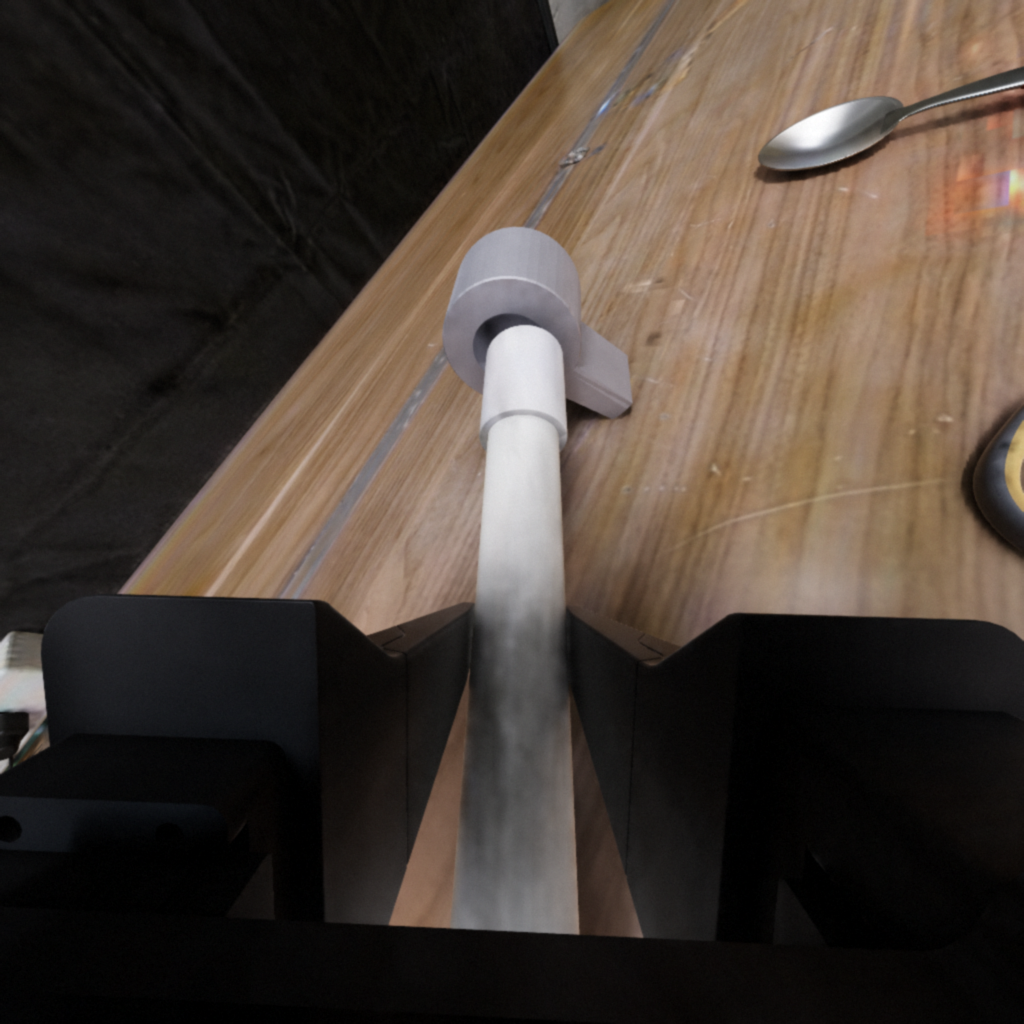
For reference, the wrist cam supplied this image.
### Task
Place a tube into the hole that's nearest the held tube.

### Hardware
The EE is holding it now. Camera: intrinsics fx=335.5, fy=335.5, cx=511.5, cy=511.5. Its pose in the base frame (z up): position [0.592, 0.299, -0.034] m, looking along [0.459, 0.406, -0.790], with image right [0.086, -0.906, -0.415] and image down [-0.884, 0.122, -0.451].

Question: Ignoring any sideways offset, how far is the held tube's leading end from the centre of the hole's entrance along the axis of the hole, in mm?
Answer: 6.1 mm

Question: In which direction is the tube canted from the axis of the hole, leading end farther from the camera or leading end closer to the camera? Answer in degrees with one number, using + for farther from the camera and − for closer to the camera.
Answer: -1

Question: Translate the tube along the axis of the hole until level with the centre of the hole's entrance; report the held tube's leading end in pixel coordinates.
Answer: [525, 351]

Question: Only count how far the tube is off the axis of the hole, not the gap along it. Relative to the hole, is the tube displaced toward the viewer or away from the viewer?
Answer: Toward the viewer

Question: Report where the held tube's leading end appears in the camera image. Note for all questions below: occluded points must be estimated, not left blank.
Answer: [524, 360]

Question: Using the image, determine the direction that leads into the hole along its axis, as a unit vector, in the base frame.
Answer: [1.00, 0.00, 0.00]

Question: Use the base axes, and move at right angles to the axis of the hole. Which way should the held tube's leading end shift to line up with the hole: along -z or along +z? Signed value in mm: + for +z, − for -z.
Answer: 2.3

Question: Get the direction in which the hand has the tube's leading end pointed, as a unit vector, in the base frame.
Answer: [1.00, 0.05, 0.04]

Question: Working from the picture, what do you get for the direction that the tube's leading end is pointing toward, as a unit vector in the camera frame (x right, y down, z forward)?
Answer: [0.03, -0.89, 0.45]

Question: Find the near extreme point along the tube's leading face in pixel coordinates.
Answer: [529, 324]

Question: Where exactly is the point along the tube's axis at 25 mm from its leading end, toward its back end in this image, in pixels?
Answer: [523, 403]

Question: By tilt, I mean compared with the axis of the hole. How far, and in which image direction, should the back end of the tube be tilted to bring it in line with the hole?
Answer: 3° to the left

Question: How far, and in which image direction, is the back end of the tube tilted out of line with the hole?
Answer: 3° to the right

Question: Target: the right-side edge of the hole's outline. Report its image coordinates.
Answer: [549, 356]

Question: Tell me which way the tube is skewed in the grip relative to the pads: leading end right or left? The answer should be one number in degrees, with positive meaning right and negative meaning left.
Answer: 0

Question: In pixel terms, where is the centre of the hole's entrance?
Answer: [511, 351]
